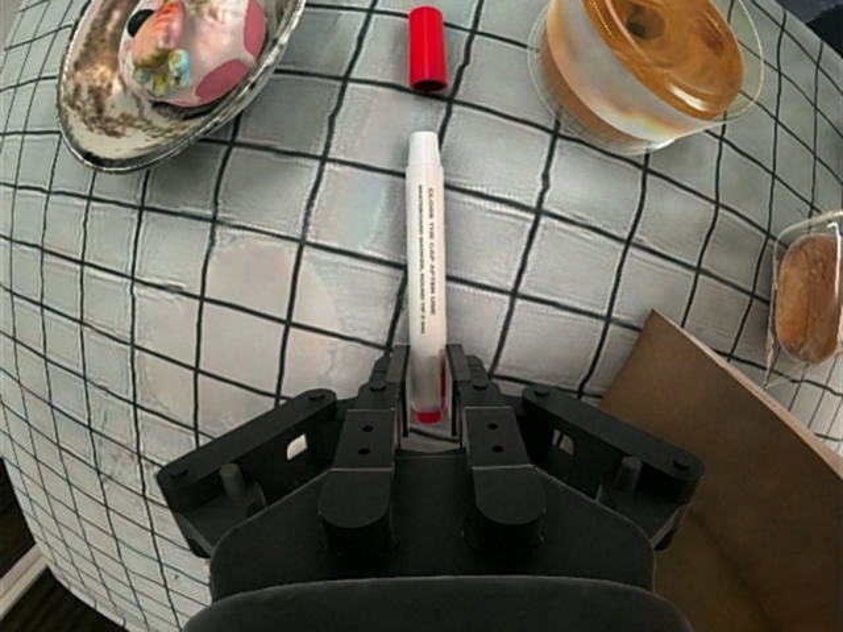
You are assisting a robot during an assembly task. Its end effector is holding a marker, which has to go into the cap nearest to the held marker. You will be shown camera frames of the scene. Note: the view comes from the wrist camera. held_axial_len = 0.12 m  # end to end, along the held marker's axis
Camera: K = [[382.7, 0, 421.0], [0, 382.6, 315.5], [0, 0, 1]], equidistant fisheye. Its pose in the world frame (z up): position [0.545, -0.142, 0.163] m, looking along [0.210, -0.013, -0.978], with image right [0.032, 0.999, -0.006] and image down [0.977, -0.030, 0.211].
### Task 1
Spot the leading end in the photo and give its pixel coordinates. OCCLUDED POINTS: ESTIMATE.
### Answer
(423, 134)
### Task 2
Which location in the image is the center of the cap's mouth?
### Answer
(428, 86)
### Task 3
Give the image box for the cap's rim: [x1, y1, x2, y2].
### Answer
[412, 80, 444, 91]
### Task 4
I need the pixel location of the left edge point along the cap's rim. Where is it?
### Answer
(412, 86)
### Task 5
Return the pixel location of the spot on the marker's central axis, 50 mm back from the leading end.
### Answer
(426, 256)
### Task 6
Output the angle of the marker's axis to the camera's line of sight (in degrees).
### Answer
73°
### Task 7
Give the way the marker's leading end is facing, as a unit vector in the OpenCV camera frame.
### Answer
[-0.02, -0.99, -0.17]
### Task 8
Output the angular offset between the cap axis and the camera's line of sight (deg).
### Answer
68°
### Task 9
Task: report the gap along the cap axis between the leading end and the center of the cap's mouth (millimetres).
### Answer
22 mm
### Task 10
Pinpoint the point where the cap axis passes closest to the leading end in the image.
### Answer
(430, 134)
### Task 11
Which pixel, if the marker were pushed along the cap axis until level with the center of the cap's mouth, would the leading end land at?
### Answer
(421, 86)
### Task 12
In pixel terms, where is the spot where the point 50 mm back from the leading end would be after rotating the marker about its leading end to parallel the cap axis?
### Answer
(427, 256)
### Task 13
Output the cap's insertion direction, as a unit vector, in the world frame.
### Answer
[-1.00, 0.00, 0.00]
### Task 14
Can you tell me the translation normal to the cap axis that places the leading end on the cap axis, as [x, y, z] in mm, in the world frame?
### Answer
[0.0, 2.7, 0.0]
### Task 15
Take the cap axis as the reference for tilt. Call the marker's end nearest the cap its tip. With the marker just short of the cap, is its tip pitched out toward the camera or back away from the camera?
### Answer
Back away from the camera
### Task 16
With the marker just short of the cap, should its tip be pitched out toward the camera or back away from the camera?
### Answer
Out toward the camera
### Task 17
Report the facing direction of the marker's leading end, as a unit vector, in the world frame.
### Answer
[-1.00, 0.01, -0.04]
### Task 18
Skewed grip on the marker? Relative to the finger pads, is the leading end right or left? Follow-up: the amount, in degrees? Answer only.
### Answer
0°
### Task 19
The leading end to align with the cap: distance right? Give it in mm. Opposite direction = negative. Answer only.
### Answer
3
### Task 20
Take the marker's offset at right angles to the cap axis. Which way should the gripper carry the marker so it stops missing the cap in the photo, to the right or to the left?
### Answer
It should carry it to the right.
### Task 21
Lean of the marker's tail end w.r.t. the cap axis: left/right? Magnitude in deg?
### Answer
left, 1°
